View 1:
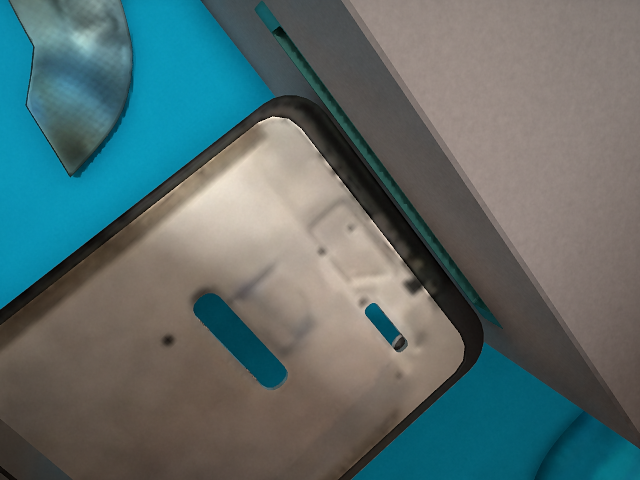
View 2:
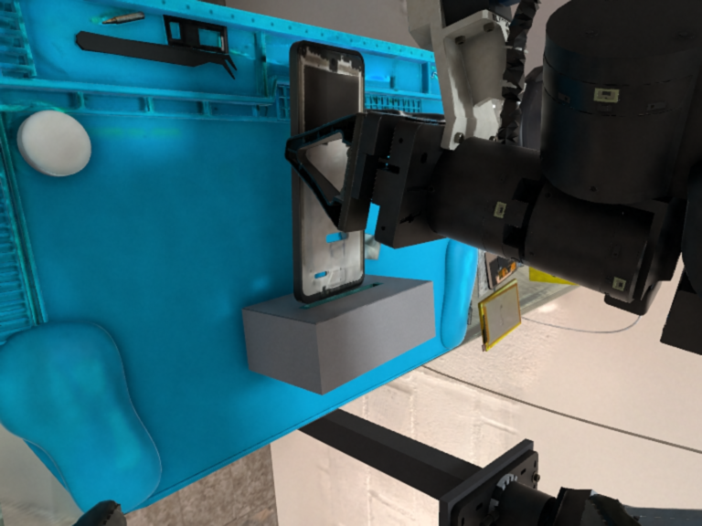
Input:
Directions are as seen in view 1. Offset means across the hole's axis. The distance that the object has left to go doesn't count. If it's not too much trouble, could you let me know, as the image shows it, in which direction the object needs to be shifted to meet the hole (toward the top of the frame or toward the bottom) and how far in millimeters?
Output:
Toward the top of the frame, 6.6 mm

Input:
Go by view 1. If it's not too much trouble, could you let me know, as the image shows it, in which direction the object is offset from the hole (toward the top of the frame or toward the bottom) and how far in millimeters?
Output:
Toward the bottom of the frame, 6.6 mm

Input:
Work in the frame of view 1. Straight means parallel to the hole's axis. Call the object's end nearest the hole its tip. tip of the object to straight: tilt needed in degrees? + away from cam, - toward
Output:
-4°

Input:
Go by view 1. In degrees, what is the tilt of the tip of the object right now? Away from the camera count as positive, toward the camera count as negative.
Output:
+4°

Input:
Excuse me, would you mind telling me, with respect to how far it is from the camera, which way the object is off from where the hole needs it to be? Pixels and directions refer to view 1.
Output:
Too far from the camera

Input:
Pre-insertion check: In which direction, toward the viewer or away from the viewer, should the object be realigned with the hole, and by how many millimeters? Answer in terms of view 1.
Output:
Toward the viewer, 6.9 mm

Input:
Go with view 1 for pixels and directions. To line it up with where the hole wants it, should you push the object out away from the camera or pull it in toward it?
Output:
Pull in
